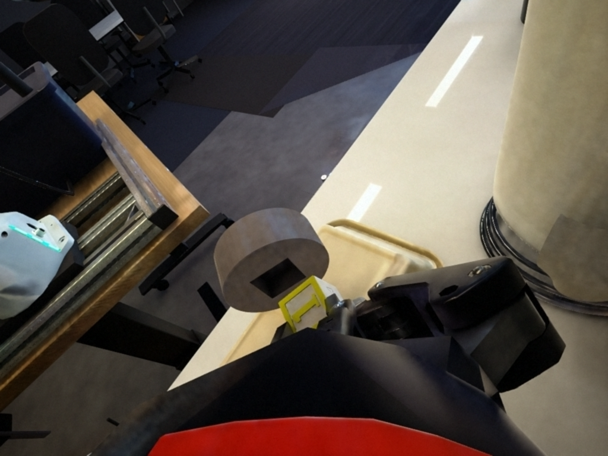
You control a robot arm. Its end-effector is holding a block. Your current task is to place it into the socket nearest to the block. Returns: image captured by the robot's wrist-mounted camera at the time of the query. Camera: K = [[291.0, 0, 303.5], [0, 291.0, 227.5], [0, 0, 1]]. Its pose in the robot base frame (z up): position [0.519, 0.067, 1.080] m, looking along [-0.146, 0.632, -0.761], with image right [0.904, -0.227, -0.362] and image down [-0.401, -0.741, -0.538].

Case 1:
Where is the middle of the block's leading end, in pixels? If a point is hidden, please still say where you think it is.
(308, 294)
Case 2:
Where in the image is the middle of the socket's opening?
(279, 279)
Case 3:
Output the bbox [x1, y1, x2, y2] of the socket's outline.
[249, 257, 306, 298]
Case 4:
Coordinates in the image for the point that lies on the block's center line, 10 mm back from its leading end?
(314, 307)
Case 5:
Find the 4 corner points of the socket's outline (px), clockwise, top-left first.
(249, 282), (287, 257), (306, 277), (272, 298)
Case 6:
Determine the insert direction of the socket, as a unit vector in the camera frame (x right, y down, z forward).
[-0.38, -0.66, 0.65]
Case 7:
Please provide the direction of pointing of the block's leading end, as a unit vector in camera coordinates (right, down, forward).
[-0.41, -0.67, 0.62]
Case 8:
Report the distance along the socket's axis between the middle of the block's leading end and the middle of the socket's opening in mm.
26.0 mm
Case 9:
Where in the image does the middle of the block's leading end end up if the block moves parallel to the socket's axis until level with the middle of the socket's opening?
(293, 264)
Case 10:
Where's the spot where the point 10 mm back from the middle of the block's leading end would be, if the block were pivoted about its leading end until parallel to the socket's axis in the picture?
(314, 307)
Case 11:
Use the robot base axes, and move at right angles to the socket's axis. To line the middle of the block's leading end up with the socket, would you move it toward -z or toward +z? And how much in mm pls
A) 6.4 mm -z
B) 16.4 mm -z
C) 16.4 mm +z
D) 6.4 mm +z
A
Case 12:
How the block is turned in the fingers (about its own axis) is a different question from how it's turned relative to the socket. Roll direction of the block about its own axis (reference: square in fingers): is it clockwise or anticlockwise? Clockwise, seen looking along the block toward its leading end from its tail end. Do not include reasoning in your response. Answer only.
anticlockwise
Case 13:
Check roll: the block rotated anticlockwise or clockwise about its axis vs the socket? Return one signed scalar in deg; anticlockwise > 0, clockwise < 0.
+10.9
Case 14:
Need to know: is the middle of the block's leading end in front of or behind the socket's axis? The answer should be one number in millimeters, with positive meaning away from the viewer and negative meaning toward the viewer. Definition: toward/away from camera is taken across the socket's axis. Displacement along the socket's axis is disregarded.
-9.2
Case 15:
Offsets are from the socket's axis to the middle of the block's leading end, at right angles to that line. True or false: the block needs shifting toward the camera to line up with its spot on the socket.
False
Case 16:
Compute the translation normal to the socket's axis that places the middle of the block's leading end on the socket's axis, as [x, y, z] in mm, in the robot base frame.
[-14.9, -2.7, -6.4]
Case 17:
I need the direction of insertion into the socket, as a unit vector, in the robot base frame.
[-0.18, 0.98, 0.00]
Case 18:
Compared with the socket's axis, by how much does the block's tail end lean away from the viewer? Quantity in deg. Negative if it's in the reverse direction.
+2.3
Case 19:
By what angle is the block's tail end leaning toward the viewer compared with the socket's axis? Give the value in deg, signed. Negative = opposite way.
-2.3
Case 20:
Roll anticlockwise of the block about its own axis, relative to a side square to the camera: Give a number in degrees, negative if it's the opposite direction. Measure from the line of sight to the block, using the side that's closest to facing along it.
+21.2
